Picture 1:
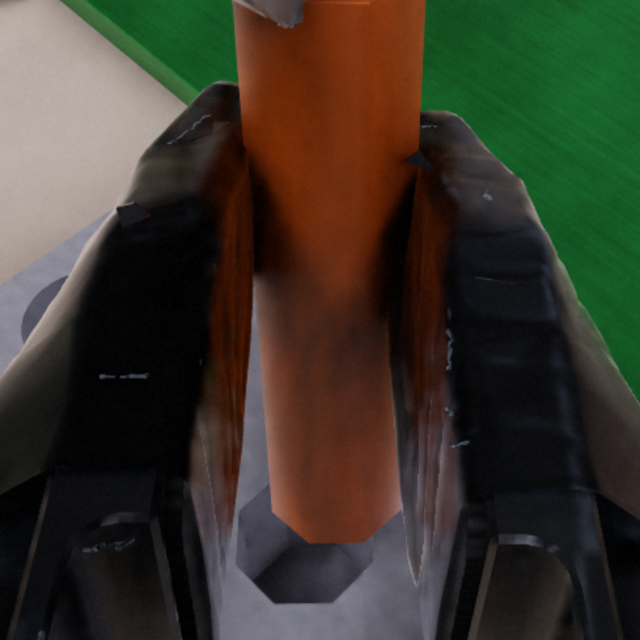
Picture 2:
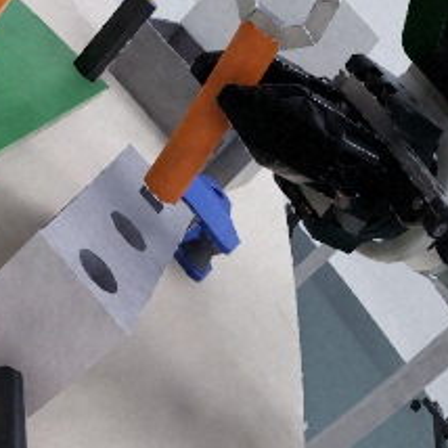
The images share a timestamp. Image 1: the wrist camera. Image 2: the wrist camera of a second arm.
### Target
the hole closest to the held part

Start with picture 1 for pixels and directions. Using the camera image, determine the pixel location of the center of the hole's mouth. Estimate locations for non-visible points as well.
[305, 536]
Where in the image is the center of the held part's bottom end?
[337, 490]
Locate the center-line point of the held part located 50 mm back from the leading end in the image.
[332, 149]
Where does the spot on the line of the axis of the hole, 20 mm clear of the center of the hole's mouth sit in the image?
[299, 472]
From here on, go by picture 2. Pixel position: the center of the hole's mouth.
[128, 230]
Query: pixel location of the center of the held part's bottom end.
[161, 189]
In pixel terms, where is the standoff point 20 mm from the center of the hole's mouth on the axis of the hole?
[166, 192]
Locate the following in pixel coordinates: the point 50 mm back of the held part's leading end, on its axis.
[235, 75]
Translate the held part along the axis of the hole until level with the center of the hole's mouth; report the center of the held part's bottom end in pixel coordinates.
[127, 223]
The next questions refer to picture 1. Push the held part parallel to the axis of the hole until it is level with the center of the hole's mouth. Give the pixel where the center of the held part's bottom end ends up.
[338, 547]
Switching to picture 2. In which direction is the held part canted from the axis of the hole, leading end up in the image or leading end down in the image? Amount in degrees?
down, 9 degrees
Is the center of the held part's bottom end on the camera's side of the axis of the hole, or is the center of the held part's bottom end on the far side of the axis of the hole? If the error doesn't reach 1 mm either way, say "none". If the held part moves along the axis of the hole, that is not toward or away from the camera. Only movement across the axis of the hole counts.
far side
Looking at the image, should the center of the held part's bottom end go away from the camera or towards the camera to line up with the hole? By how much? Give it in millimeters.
towards, 4.1 mm
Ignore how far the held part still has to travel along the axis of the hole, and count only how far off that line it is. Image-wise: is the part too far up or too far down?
Too far up
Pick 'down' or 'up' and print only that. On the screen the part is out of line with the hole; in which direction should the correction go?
down
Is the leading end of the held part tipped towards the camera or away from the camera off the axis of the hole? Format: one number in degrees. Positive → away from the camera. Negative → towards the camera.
10
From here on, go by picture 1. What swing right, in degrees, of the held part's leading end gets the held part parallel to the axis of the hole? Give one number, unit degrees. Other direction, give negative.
1
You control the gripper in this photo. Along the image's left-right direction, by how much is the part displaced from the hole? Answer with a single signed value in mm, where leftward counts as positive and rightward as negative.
-4.3 mm
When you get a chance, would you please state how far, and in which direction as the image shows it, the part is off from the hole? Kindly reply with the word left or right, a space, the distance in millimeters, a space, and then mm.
right 4.3 mm
